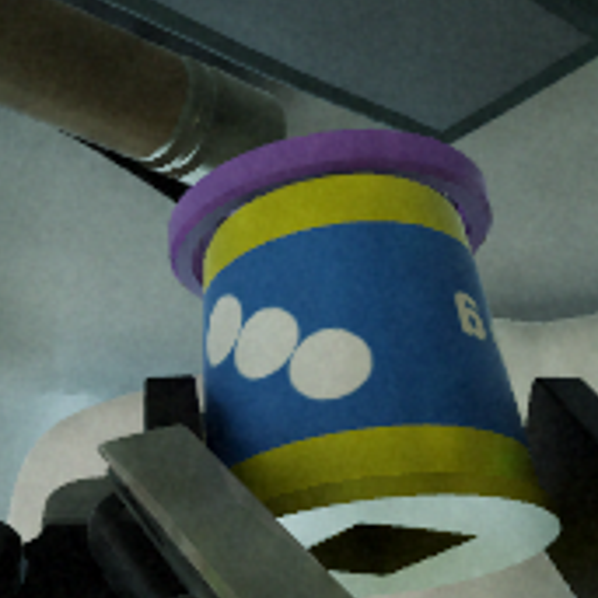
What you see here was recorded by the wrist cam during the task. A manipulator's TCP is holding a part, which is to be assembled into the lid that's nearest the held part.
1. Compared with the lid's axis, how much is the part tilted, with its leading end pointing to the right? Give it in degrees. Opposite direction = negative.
-0.5
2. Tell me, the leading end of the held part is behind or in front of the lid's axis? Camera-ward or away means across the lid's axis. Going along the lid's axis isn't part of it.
in front
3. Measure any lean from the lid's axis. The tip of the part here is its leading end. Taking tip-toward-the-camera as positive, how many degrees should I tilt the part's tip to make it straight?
2.0 degrees
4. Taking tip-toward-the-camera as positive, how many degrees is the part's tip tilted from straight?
-2.0 degrees
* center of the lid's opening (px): (328, 251)
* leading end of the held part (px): (331, 244)
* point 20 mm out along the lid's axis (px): (343, 366)
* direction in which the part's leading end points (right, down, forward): [-0.06, -0.91, 0.42]
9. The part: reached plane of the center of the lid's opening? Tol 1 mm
no
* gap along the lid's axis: 5.7 mm
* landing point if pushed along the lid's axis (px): (326, 210)
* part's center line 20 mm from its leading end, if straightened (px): (346, 368)
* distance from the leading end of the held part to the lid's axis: 13.2 mm
